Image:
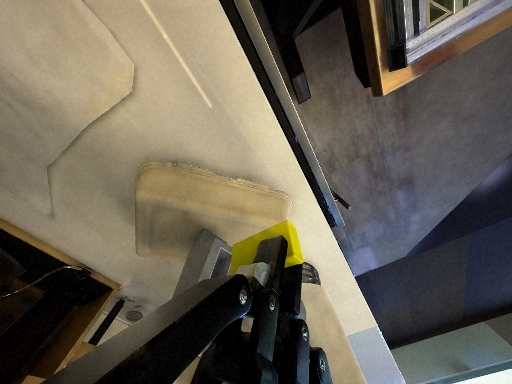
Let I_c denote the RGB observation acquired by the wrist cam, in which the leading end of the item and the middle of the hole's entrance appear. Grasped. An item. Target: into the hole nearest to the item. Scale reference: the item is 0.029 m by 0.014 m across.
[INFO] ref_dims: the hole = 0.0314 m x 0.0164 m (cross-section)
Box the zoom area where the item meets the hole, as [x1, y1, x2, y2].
[170, 190, 340, 360]
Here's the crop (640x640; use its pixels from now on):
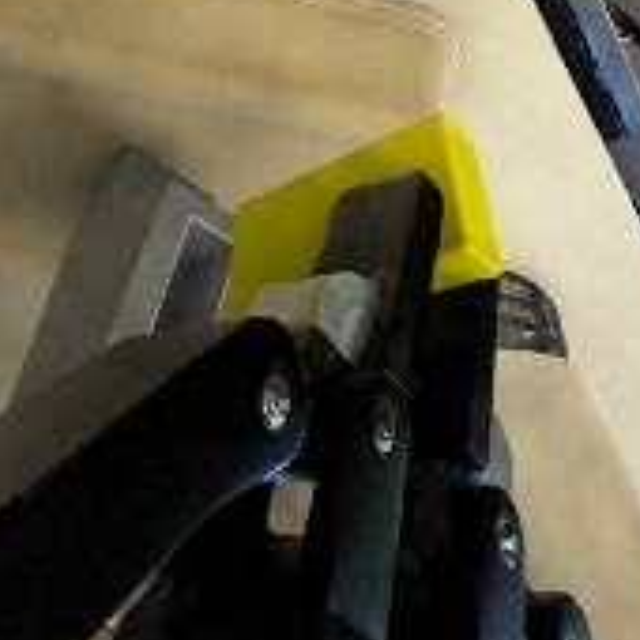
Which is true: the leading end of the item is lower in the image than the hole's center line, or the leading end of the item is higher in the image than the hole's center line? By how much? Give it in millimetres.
0 mm
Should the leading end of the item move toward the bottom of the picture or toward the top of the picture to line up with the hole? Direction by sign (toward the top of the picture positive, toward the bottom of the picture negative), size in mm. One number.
0
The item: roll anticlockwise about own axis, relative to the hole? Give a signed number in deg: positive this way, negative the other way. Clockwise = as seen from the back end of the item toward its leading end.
+7.5
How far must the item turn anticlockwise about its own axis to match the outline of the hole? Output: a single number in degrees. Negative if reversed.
-7.5
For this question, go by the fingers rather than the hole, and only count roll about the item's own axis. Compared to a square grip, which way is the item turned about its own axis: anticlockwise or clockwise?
anticlockwise
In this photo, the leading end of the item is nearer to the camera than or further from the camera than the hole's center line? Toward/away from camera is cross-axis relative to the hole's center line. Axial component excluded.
nearer
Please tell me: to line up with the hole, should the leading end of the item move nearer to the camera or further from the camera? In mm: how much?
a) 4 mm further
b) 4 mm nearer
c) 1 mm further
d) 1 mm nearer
a
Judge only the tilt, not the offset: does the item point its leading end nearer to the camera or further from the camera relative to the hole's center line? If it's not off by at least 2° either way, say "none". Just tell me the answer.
nearer
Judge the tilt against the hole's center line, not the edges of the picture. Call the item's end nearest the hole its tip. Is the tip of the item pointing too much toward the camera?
Yes
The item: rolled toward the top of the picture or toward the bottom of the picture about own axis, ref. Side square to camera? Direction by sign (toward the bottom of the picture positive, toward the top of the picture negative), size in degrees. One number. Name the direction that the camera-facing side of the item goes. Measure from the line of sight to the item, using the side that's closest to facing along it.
-31.1
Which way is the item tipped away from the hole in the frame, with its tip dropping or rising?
dropping
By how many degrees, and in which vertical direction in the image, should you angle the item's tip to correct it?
2.5° up
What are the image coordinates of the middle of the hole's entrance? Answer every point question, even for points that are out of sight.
(196, 289)
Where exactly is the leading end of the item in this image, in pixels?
(249, 273)
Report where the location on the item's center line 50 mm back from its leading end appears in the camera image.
(434, 201)
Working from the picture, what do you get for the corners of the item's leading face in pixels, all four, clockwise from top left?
(234, 204), (272, 225), (267, 350), (221, 333)
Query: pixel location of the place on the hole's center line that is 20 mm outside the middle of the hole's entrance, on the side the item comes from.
(245, 273)
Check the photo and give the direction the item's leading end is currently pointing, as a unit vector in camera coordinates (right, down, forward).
[-0.78, 0.47, 0.42]
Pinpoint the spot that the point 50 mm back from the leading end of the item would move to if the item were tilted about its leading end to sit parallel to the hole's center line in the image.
(421, 218)
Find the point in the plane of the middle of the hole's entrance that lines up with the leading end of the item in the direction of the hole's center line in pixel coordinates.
(183, 295)
